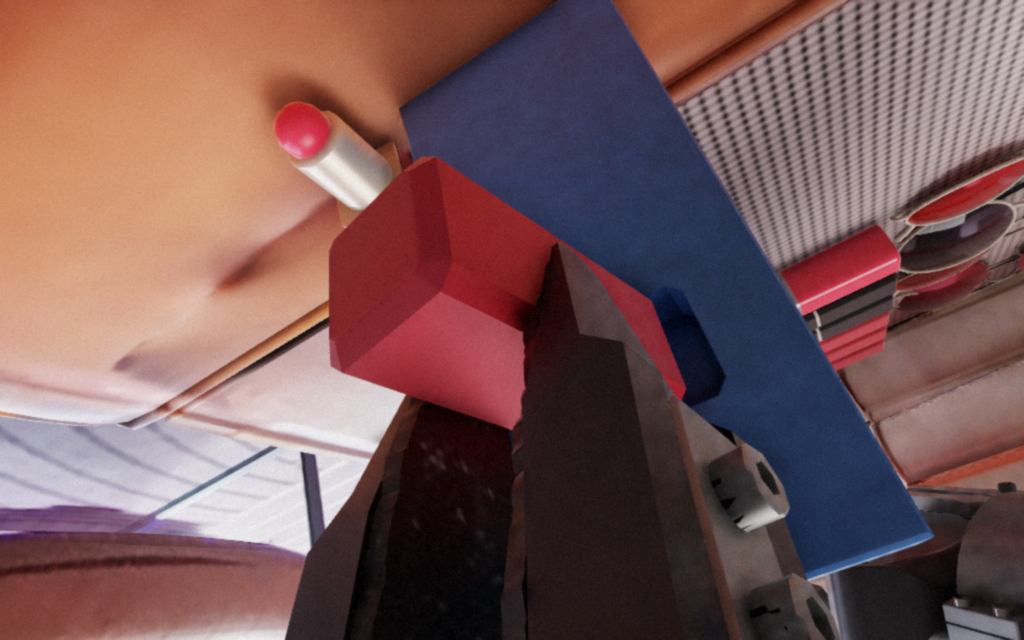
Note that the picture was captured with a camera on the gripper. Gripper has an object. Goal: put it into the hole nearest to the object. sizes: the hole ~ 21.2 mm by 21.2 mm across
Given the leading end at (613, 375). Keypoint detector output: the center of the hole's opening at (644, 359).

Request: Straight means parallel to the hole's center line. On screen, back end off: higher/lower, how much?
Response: Higher, 4°
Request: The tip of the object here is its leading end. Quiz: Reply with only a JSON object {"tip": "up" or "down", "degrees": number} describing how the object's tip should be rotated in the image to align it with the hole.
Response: {"tip": "up", "degrees": 4}
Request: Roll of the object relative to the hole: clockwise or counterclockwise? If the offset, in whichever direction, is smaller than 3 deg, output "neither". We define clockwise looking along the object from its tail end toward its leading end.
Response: neither
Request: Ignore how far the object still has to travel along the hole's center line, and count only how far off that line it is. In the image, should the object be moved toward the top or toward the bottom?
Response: Top
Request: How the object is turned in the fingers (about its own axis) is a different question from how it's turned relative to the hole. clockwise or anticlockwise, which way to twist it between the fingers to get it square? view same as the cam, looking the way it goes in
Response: anticlockwise
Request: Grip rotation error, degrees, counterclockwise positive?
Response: -2°
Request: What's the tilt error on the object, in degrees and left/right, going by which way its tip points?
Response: 17° right
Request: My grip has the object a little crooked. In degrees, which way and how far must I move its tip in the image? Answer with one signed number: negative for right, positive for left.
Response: 17°
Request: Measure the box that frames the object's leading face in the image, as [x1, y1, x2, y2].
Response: [551, 290, 691, 462]
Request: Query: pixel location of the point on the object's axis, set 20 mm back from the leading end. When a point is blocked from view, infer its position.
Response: (528, 333)
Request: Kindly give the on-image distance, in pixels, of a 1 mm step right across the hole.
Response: 5.9
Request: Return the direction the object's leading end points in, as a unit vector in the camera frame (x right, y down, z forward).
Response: [0.68, 0.34, 0.64]
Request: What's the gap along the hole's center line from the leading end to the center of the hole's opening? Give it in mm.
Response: 8 mm
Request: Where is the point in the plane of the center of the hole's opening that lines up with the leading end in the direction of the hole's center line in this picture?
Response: (629, 388)
